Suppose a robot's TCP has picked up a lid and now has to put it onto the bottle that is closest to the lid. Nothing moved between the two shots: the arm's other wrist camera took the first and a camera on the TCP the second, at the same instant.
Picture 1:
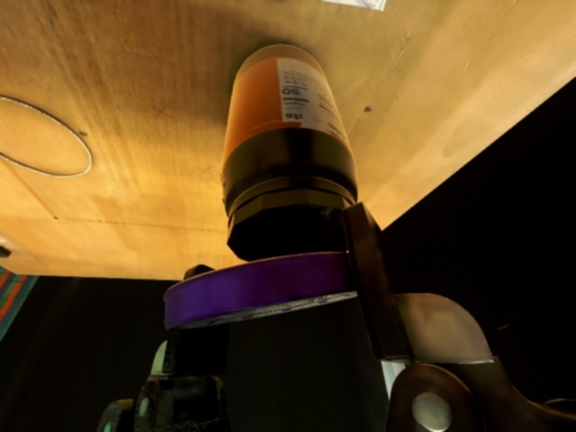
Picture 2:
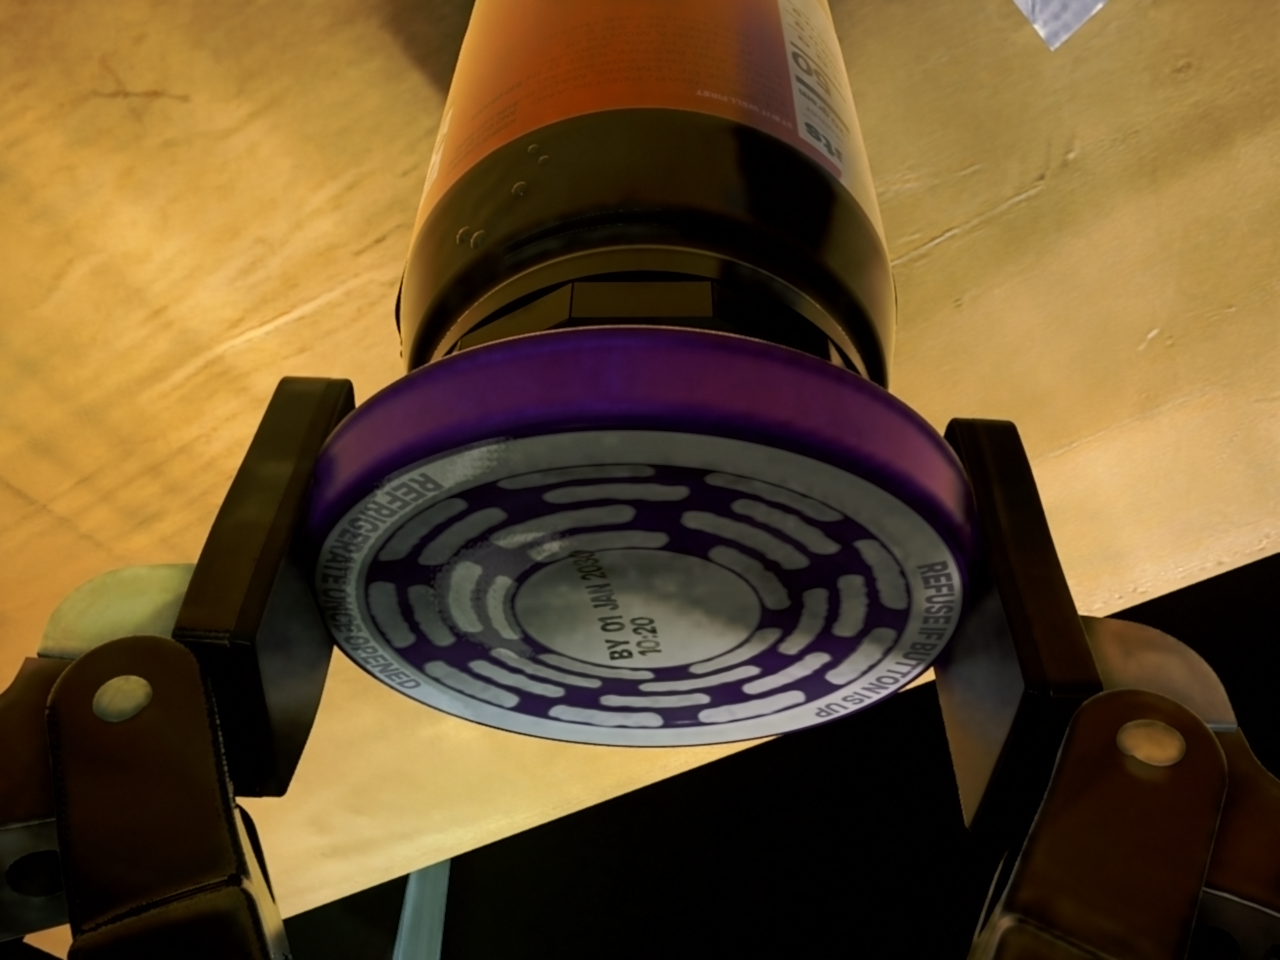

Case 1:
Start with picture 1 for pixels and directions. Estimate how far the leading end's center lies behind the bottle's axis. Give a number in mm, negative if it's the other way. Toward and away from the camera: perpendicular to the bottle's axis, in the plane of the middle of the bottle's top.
-12.3
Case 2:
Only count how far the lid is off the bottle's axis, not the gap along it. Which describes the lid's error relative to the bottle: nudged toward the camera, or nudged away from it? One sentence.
It's nudged toward the camera.
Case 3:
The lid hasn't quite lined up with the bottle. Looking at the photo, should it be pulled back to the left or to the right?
It should be pulled back to the right.
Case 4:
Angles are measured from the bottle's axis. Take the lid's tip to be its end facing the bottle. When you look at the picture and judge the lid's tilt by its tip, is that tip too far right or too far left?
The tip is too far left.
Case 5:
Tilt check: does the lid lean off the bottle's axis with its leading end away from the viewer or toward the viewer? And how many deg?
toward, 9.6°
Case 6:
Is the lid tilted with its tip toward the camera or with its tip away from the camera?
It's tilted 9.6° with its tip toward the camera.
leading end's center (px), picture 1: (272, 282)
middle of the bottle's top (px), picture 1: (295, 243)
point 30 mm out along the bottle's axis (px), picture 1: (302, 315)
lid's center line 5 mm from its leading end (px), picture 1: (274, 297)
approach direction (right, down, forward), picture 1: [-0.07, -0.82, 0.57]
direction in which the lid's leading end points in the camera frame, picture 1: [-0.18, -0.89, 0.42]
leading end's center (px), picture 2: (639, 541)
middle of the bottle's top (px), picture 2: (646, 507)
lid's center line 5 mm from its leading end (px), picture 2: (638, 584)
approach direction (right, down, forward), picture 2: [0.01, -0.69, 0.72]
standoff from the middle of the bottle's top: 20.7 mm
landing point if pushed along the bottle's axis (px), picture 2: (640, 410)
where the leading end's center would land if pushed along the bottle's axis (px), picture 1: (271, 231)
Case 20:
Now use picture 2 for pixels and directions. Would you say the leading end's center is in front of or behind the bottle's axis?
in front
